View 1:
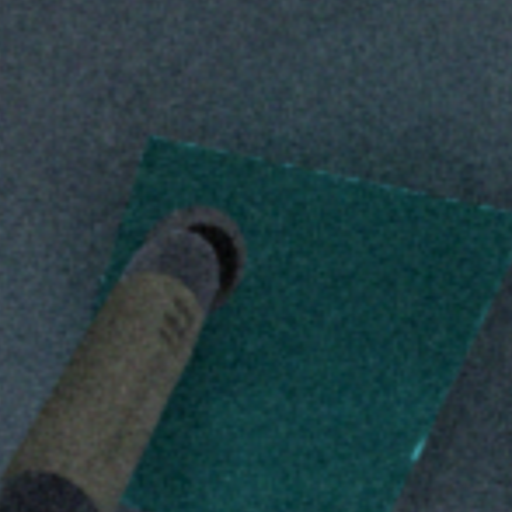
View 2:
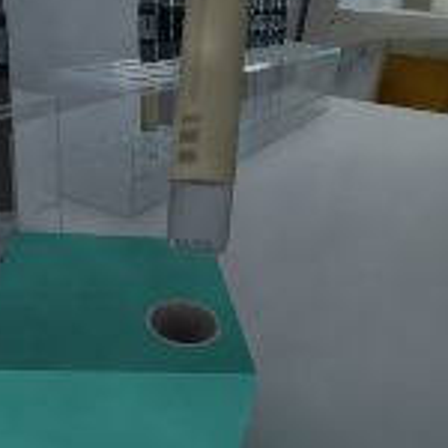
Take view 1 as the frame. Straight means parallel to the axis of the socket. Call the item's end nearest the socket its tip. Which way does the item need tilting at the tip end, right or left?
Left
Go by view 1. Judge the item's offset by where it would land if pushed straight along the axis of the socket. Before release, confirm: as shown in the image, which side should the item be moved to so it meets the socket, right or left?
Right
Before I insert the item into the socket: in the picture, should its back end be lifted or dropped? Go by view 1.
Lifted
